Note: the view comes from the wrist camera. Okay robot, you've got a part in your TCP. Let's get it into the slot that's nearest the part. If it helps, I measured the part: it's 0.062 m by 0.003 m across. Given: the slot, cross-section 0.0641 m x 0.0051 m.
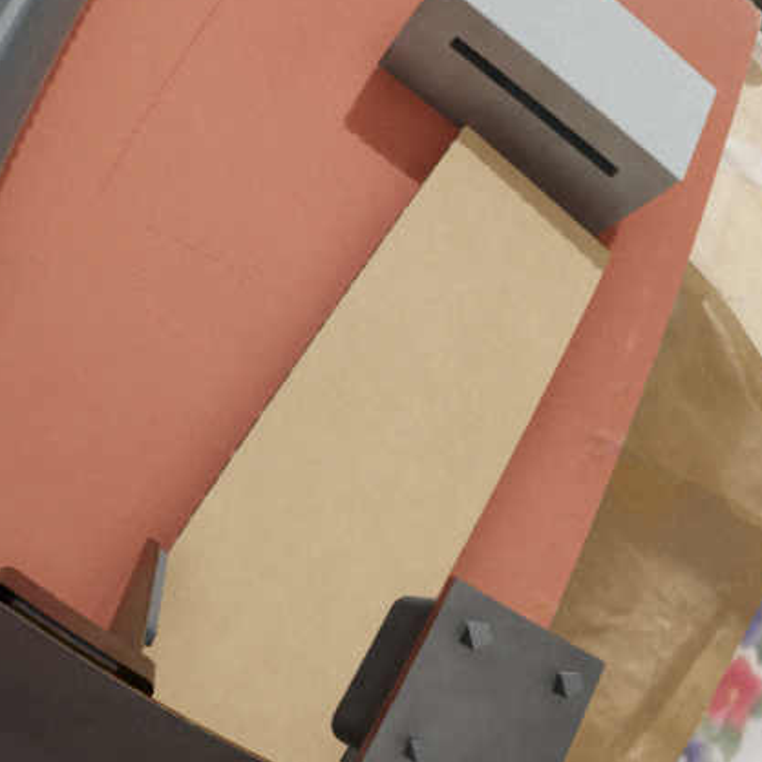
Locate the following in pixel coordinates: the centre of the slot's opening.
[535, 107]

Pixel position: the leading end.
[539, 192]

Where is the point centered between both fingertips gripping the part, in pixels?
[260, 662]

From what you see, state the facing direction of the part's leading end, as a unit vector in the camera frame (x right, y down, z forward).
[0.44, -0.70, 0.56]

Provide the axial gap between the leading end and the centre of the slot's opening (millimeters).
10.9 mm

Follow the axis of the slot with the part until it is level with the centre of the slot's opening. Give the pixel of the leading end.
[552, 169]

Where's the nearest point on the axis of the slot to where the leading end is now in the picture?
[521, 130]

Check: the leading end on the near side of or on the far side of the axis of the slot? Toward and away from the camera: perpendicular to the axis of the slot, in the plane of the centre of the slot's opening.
far side

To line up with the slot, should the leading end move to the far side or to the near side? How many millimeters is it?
near side, 20.3 mm

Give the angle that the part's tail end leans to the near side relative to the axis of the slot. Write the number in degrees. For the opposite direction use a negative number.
-1

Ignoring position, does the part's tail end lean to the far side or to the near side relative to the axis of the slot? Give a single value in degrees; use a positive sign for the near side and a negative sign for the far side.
-1

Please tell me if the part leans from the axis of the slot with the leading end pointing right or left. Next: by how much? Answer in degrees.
right, 1 degree

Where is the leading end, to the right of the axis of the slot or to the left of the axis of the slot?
right

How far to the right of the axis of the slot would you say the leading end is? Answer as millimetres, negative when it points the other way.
13.9

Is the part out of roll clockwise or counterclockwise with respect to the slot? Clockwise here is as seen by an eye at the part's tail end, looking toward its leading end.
clockwise

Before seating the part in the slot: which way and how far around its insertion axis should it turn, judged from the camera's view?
counterclockwise 3°

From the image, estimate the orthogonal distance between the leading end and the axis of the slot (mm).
24.6 mm

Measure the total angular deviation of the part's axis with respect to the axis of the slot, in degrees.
2 degrees
